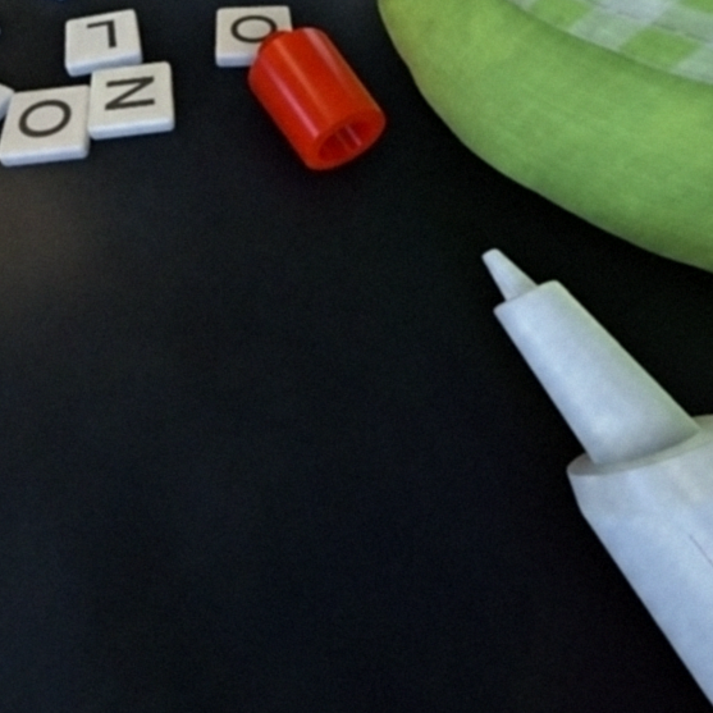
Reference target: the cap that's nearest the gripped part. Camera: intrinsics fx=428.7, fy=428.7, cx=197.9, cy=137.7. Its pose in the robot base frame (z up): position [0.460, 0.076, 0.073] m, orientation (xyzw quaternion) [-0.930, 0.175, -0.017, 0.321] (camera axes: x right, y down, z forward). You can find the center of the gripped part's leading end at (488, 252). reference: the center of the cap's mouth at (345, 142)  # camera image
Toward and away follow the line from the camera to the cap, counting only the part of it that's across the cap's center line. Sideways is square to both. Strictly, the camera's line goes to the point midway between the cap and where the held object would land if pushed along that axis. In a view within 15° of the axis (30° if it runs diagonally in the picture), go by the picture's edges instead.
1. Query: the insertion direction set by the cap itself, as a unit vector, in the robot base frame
[0.00, 1.00, 0.00]

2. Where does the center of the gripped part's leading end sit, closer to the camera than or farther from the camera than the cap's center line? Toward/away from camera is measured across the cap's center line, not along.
closer

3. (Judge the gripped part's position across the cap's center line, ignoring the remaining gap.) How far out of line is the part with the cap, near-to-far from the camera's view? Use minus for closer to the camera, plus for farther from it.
-3.3 mm

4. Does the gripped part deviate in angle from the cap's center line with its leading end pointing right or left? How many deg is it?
1 degree right

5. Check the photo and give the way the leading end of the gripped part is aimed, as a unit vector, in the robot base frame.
[0.02, 1.00, -0.01]

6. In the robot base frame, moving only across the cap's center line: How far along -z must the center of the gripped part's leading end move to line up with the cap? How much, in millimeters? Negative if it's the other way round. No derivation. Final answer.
6.4

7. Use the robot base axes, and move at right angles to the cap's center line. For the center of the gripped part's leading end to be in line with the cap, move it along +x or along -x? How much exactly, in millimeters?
4.0 mm -x

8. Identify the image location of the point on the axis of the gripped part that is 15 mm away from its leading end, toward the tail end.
(584, 370)

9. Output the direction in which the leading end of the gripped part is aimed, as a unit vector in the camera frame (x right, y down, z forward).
[-0.32, -0.73, 0.60]

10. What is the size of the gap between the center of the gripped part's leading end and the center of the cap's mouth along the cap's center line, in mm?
26.7

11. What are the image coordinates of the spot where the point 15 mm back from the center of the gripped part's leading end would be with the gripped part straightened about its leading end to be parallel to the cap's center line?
(586, 370)

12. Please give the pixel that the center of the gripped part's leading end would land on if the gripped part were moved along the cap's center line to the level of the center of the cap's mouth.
(373, 112)
